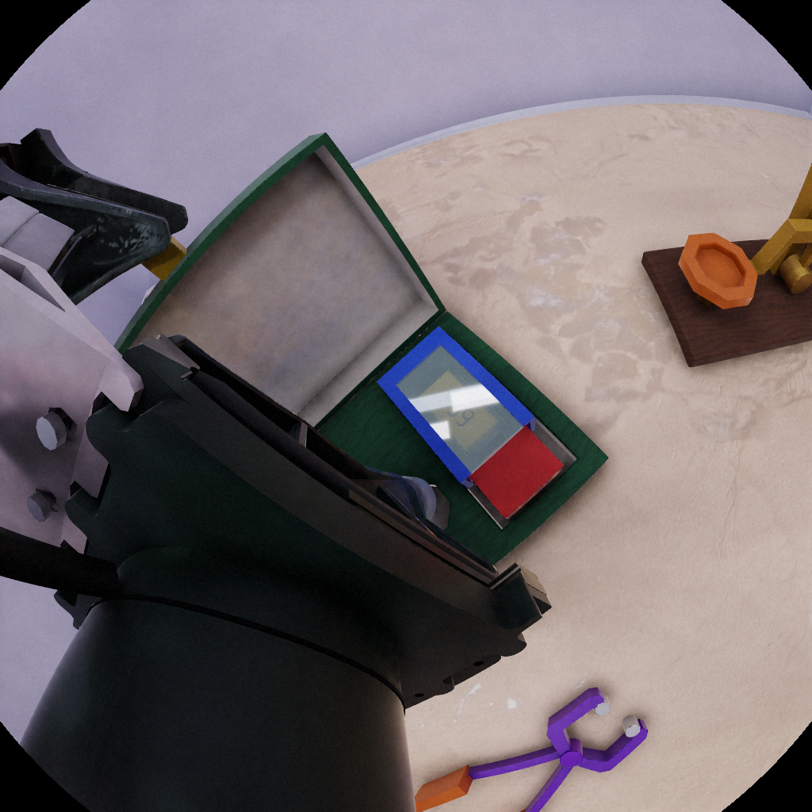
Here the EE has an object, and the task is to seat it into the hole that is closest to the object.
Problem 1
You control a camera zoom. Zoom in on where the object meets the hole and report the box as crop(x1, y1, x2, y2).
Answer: crop(340, 450, 460, 570)
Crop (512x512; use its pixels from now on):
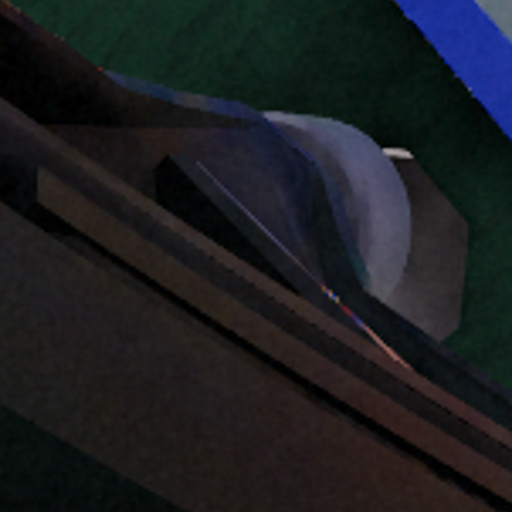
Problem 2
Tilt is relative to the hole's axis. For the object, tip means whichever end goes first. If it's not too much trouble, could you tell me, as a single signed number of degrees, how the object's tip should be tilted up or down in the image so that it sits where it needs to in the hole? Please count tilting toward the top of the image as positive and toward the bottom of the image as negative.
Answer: -6°
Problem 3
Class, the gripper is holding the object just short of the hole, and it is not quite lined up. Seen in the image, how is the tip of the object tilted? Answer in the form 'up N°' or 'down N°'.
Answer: up 6°
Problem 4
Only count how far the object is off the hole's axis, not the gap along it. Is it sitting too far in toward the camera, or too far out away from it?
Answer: Too far out away from it
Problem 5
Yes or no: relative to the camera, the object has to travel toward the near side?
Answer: Yes
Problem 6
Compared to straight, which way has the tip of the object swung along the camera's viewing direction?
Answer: Toward the camera
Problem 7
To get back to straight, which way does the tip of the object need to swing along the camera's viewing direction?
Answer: Away from the camera
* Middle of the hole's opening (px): (343, 266)
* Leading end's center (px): (312, 226)
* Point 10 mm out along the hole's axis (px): (313, 261)
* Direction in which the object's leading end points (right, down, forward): [0.47, 0.23, 0.85]
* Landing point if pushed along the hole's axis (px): (324, 229)
